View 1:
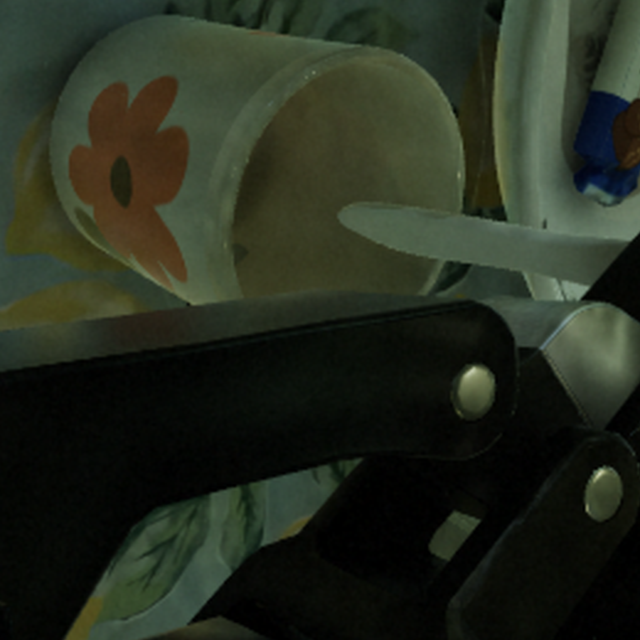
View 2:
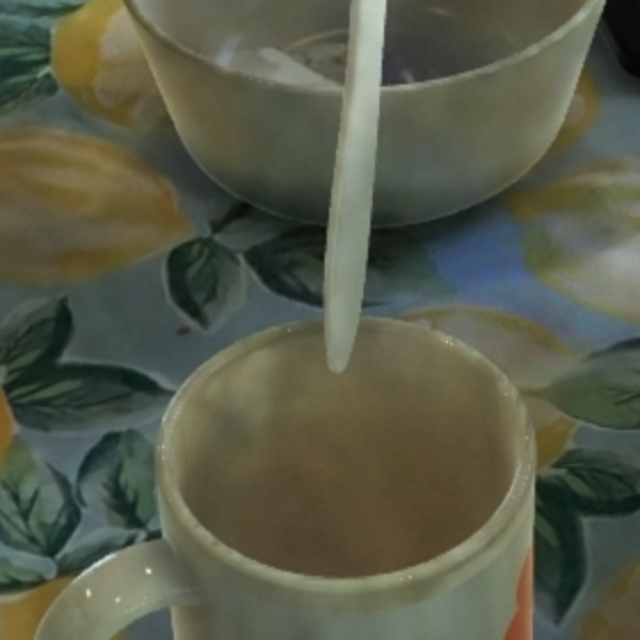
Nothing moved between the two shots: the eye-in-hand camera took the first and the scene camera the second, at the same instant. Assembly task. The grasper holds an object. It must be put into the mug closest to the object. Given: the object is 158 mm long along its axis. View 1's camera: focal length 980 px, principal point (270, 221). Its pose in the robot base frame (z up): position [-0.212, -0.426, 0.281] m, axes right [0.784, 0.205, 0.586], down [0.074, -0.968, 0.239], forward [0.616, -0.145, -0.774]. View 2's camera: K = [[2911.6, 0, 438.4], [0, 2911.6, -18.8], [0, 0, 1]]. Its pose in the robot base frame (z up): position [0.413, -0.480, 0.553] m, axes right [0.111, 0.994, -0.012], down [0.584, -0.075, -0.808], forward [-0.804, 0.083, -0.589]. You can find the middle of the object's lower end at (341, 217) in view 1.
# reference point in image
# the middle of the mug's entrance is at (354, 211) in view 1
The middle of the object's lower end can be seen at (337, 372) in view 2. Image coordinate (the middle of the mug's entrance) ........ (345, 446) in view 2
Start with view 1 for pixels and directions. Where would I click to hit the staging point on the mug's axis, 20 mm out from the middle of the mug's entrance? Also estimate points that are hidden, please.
(408, 230)
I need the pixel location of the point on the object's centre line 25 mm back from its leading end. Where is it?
(391, 225)
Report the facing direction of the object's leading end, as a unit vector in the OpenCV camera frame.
[-0.37, -0.07, 0.93]
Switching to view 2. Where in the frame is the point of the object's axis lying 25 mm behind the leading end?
(346, 269)
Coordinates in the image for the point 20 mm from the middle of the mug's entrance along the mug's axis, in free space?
(342, 379)
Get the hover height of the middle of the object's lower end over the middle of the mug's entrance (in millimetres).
9.7
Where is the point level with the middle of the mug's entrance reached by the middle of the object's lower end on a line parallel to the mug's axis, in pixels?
(338, 404)
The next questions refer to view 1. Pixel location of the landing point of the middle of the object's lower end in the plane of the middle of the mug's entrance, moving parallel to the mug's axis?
(316, 208)
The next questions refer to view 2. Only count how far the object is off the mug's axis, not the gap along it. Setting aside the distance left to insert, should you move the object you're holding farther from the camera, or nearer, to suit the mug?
Nearer
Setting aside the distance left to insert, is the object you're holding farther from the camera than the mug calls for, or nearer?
Farther
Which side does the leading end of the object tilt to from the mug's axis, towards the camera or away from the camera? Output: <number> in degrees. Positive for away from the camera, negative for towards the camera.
-17
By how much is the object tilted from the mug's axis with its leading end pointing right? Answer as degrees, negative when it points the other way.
-7
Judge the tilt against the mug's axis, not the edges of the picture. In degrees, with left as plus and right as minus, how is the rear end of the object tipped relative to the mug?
-7°
